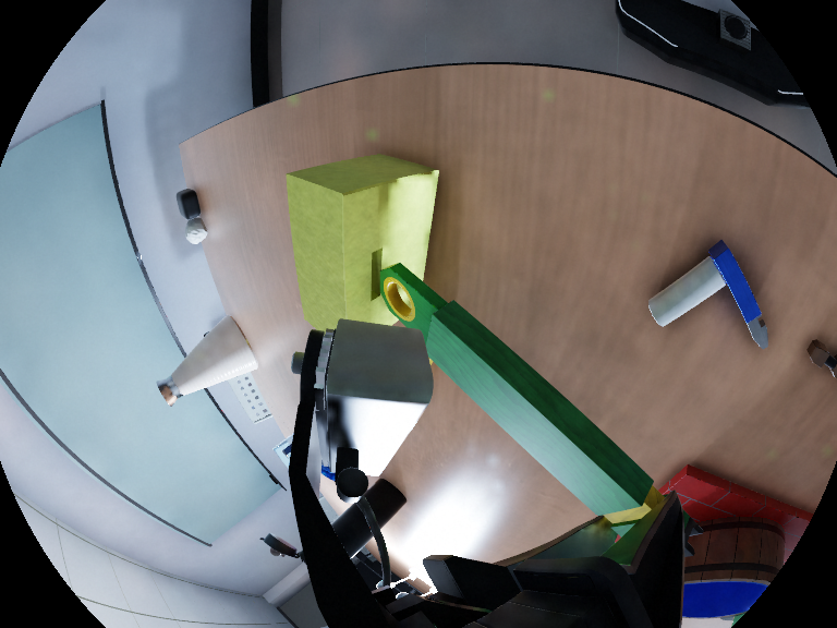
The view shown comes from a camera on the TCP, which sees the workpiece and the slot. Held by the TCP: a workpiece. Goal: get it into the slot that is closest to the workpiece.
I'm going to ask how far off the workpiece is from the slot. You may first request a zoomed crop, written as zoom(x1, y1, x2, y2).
zoom(330, 160, 610, 440)
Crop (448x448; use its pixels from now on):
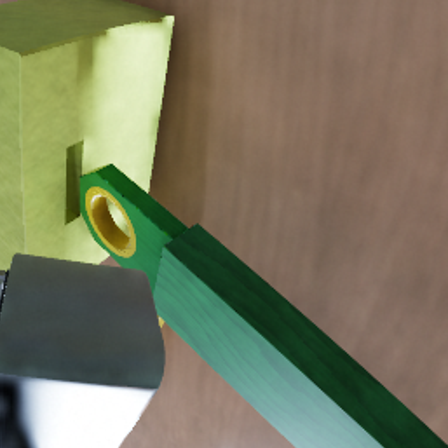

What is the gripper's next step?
Swing the workpiece's rear end 10.0 deg toward the top of the picture, pivoting on its leading end. Twist it 7.7 deg clockwise, as seen from its rear end. Move the workpiece 0.6 mm toward the bottom of the picture and 3.0 mm to the far side. Then push it straight in.

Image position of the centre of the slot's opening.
[73, 184]

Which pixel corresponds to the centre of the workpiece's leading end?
[87, 189]

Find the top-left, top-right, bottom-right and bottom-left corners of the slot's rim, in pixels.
[66, 147], [83, 139], [80, 216], [65, 225]

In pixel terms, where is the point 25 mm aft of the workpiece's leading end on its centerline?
[144, 241]

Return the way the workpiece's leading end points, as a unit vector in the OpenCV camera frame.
[-0.67, -0.62, 0.42]

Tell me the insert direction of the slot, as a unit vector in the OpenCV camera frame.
[-0.78, -0.48, 0.41]

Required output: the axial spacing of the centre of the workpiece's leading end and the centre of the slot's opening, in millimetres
7.2

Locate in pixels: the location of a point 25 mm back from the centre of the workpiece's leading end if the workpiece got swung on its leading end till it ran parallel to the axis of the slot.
[154, 229]

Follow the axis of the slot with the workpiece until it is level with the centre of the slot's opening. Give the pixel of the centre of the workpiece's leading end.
[69, 179]
